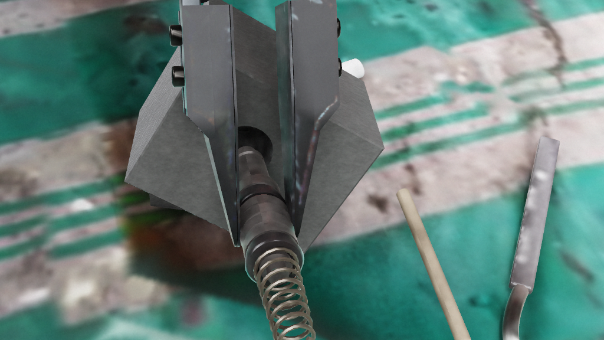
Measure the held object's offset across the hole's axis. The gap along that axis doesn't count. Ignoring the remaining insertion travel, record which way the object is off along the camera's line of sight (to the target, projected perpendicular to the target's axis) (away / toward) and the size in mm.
Toward, 2 mm

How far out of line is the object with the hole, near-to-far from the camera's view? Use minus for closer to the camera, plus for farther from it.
-2 mm

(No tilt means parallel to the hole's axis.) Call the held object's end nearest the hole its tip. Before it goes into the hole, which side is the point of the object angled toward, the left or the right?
It's angled toward the left.

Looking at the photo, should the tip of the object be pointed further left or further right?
It should be pointed further right.

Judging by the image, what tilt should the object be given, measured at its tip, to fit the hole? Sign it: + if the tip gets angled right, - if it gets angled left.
7°

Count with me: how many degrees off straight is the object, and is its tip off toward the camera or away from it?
2 degrees, away from the camera.
